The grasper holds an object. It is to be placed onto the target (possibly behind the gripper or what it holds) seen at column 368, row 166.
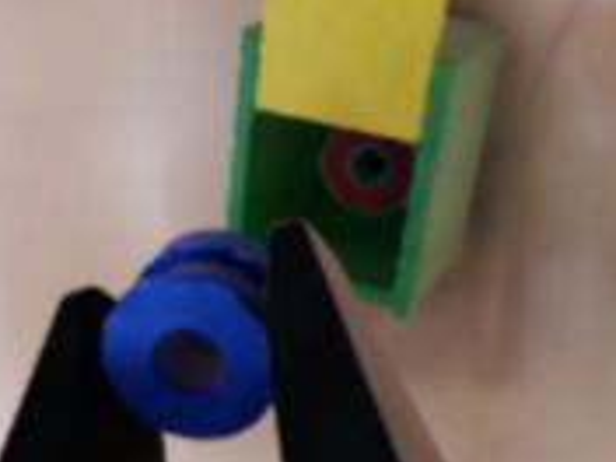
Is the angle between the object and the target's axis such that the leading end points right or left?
Left
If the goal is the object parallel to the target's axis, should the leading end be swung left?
No
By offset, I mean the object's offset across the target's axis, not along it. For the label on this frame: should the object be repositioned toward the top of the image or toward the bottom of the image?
Bottom
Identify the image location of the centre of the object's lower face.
(222, 306)
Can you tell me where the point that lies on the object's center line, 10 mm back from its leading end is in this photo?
(198, 345)
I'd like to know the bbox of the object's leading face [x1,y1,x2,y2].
[142, 228, 304, 379]
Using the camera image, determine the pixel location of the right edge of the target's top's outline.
(421, 174)
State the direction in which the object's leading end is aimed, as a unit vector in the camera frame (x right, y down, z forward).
[0.27, -0.45, 0.85]
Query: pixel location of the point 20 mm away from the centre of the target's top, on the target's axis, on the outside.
(328, 200)
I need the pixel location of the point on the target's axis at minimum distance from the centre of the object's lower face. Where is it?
(180, 325)
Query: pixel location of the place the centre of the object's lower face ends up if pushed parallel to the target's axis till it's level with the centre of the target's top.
(401, 150)
